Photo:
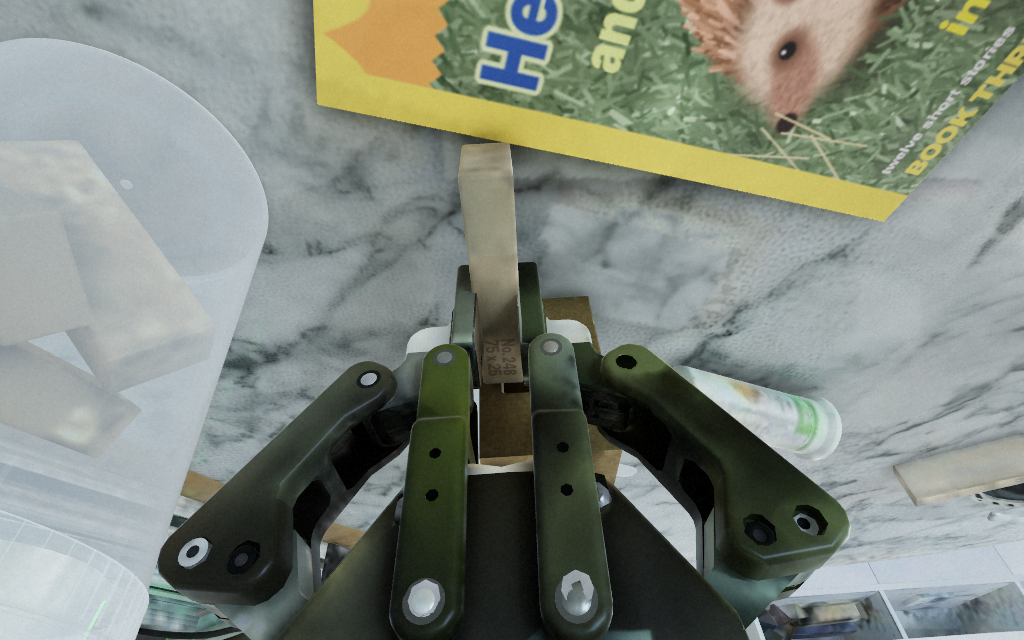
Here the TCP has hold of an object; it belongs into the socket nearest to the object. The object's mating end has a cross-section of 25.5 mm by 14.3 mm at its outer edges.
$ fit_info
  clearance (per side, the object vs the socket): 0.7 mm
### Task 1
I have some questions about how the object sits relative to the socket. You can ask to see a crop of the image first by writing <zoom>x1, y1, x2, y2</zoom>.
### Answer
<zoom>270, 60, 650, 440</zoom>
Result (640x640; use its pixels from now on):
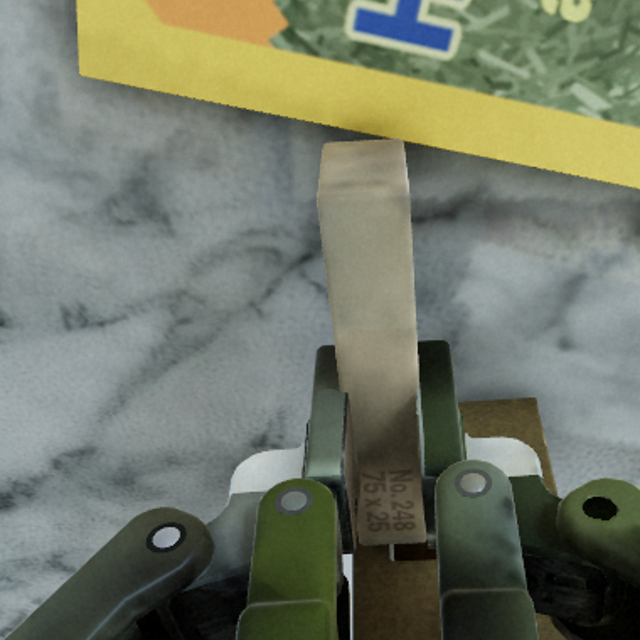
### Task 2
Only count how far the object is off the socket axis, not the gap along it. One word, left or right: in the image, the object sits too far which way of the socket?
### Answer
left
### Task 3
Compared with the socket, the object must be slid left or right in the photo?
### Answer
Right
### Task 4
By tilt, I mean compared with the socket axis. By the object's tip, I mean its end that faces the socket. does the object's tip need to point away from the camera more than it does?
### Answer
yes
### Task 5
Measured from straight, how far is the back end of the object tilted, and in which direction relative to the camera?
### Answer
8°, away from the camera
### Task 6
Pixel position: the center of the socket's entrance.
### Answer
(423,511)
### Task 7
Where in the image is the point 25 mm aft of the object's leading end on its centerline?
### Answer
(383,413)
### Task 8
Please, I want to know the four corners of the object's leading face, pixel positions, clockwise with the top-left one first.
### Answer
(359,468), (420,464), (427,544), (359,548)
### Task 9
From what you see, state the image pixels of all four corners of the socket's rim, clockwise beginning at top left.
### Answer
(386,468), (453,463), (464,558), (390,563)
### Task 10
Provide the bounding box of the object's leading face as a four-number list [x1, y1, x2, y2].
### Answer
[359, 464, 427, 548]
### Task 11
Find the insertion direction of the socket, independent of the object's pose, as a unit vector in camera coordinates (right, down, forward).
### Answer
[0.05, 0.69, 0.72]
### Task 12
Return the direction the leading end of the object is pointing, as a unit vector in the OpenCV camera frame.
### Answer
[0.05, 0.78, 0.62]
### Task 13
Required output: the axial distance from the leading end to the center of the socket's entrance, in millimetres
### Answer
2.6
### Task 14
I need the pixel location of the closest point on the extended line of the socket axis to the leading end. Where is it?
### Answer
(423,503)
